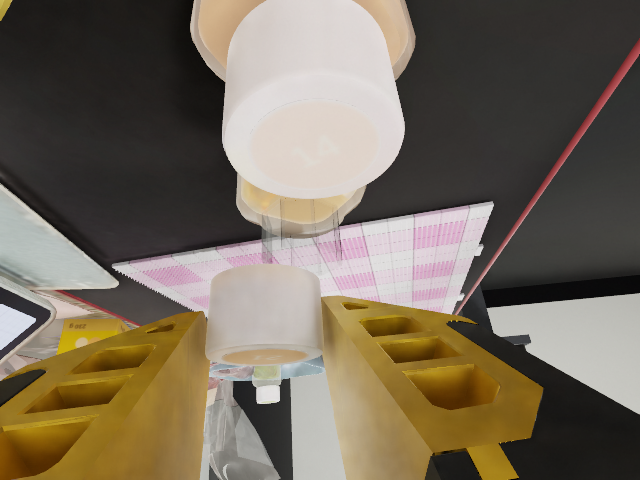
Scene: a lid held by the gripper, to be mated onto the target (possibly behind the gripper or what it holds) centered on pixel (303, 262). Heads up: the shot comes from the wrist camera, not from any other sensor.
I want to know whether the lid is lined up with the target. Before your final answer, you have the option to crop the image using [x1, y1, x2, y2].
[170, 120, 430, 380]
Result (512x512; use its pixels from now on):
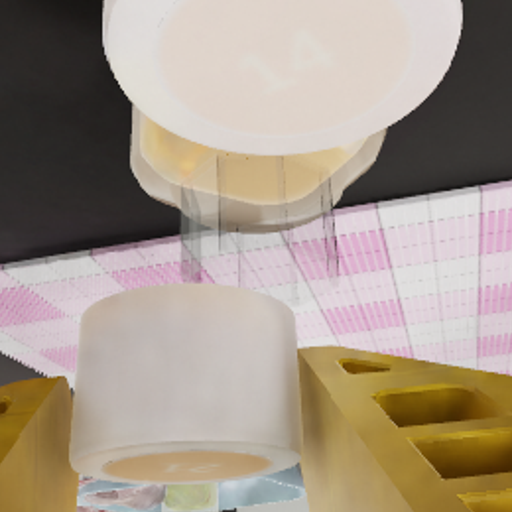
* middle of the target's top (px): [262, 281]
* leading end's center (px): [190, 323]
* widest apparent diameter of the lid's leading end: 215 px
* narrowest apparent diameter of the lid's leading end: 76 px
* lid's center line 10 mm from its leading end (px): [189, 396]
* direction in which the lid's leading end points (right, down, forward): [-0.06, -0.89, 0.46]
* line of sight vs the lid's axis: 69 degrees
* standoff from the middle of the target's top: 6.2 mm
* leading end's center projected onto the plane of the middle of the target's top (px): [190, 280]
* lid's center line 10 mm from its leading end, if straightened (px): [190, 396]
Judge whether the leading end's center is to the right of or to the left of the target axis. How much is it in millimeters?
10.1 mm left
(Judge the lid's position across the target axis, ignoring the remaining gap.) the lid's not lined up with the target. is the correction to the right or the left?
to the right
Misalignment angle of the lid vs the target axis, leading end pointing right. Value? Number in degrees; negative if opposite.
1
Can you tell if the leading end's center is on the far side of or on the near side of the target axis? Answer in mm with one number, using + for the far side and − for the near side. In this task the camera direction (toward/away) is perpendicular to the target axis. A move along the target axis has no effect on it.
-0.9
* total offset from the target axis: 10.1 mm
